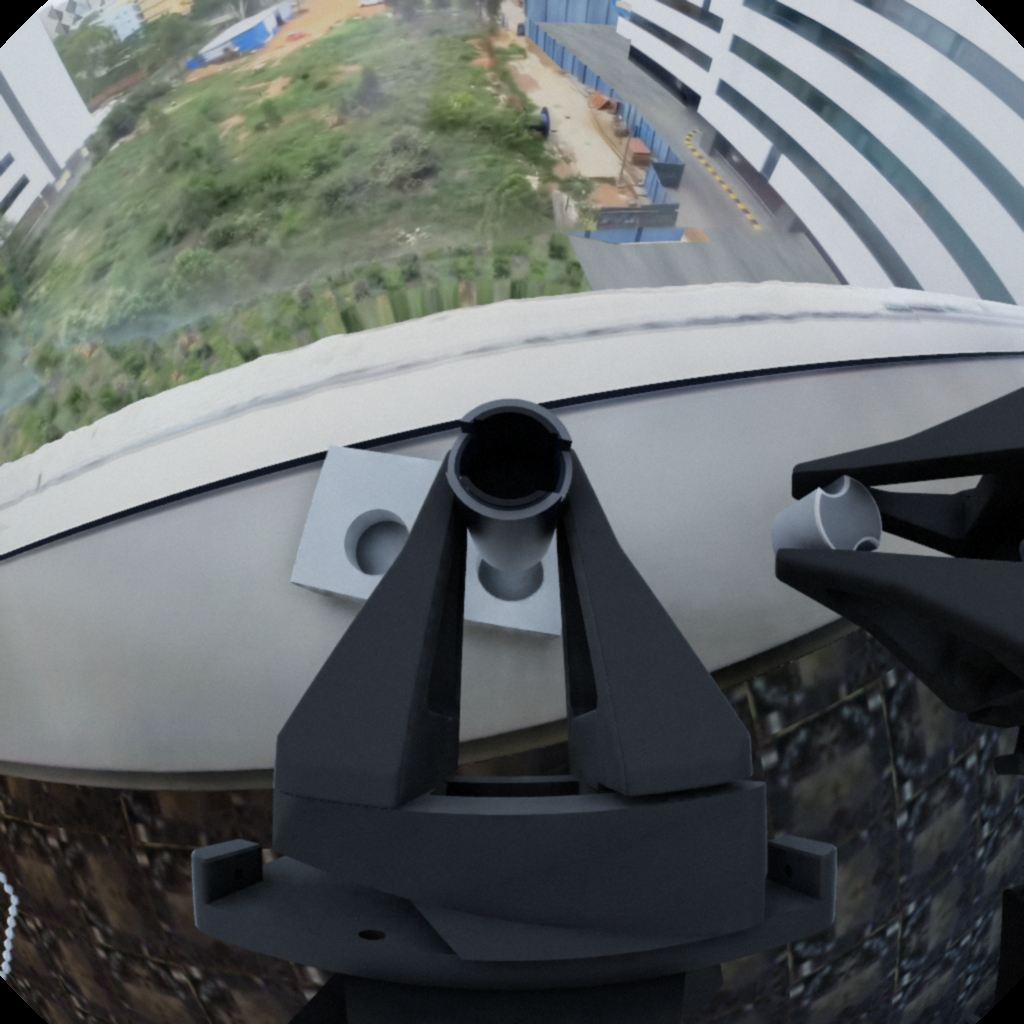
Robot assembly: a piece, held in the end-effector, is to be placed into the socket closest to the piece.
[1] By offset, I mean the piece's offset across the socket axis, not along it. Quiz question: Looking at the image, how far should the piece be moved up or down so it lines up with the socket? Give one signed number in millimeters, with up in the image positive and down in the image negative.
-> -5.1 mm
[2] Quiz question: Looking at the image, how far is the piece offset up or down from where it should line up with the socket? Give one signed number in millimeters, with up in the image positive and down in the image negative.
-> +5.1 mm
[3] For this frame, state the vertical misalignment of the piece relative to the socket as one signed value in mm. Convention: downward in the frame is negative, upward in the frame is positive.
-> +5.1 mm
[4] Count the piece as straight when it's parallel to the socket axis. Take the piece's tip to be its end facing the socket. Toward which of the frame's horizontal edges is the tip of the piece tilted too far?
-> Toward the top edge
